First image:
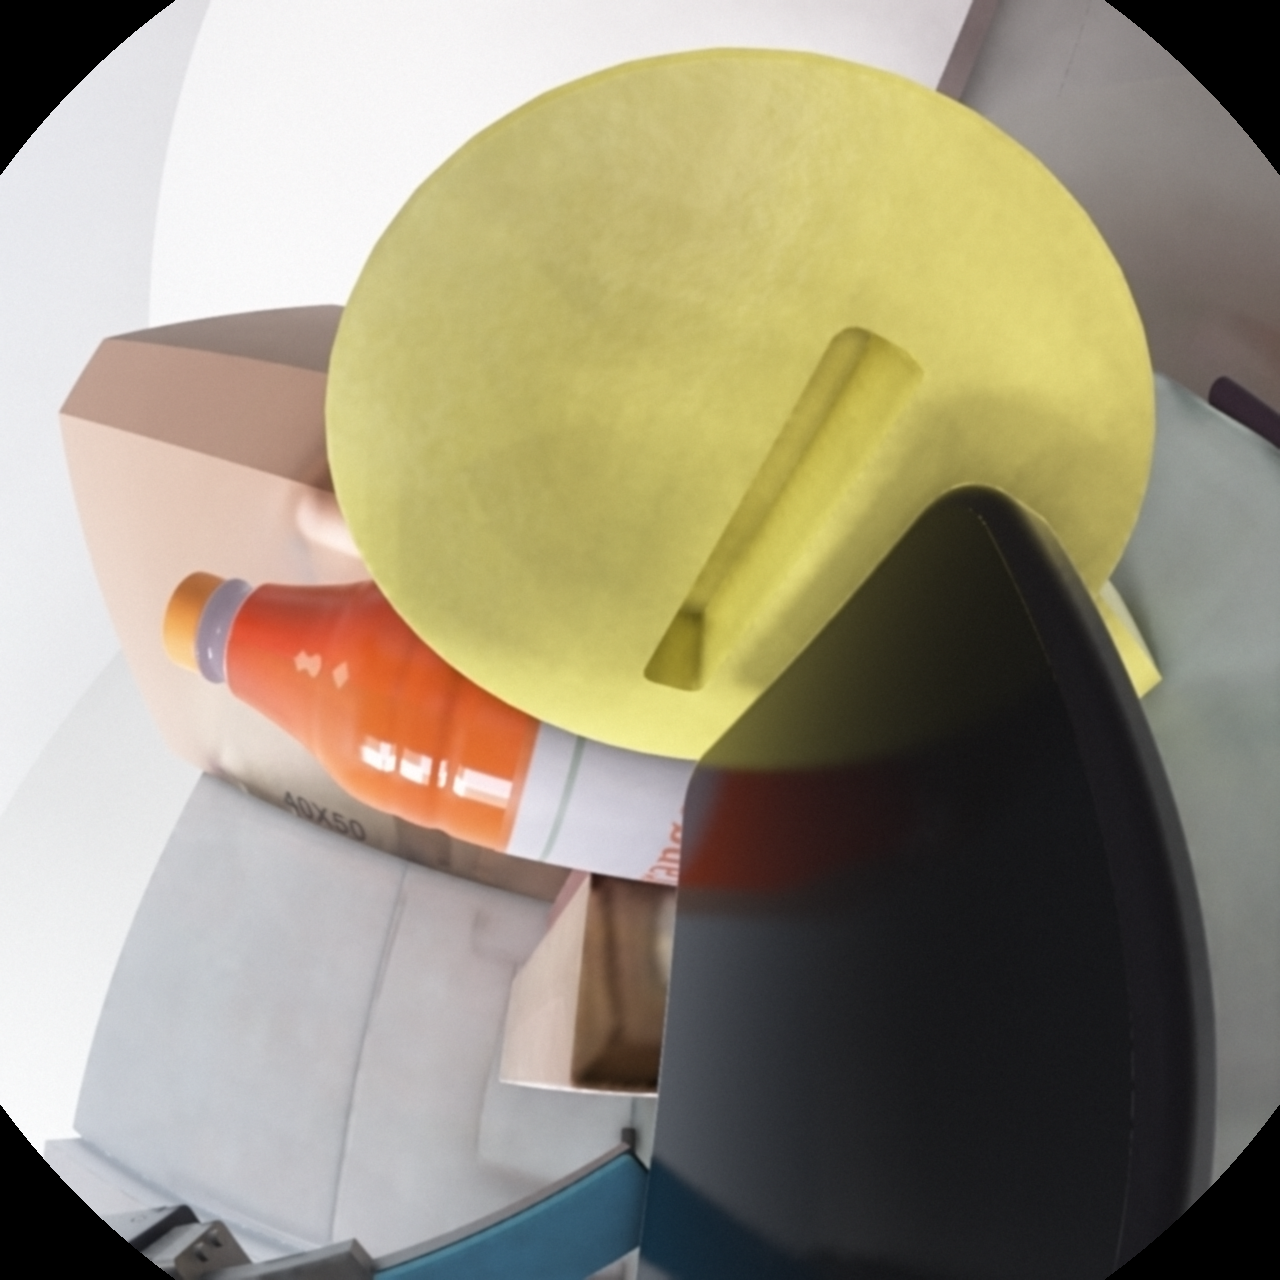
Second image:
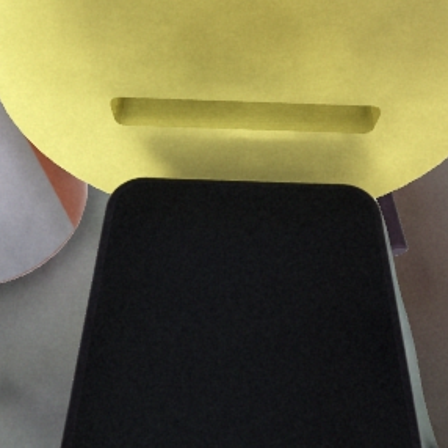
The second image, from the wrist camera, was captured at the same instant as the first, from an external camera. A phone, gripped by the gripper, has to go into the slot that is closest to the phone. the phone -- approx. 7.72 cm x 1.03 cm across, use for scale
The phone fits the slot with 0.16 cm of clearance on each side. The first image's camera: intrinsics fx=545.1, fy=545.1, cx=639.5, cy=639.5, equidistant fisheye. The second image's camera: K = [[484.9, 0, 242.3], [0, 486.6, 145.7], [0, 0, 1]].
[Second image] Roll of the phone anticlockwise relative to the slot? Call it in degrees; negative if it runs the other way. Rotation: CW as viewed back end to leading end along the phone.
-1
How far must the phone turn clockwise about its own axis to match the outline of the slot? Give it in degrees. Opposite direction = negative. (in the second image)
-1
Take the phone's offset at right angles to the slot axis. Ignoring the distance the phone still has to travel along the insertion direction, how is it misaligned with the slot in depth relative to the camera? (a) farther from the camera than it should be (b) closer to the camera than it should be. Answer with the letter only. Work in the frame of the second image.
a
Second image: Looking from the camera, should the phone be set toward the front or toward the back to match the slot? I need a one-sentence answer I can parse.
It should be set toward the front.
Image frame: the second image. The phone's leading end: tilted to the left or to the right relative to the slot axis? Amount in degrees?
0°
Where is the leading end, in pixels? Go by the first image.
(814, 665)
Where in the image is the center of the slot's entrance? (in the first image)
(754, 556)
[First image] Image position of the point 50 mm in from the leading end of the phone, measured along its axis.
(832, 1045)
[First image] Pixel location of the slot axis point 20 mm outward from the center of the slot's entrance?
(761, 655)
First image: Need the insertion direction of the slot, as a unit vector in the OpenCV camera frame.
[0.10, -0.77, 0.63]
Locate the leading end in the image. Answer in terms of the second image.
(245, 185)
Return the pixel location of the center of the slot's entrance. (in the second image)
(246, 116)
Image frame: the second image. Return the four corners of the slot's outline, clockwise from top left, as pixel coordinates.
(107, 96), (383, 106), (371, 133), (115, 125)
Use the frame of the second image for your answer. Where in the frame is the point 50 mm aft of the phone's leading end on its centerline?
(243, 370)
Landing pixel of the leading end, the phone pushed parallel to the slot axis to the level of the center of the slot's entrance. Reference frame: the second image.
(245, 133)
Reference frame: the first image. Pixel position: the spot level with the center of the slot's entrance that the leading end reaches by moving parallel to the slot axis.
(801, 572)
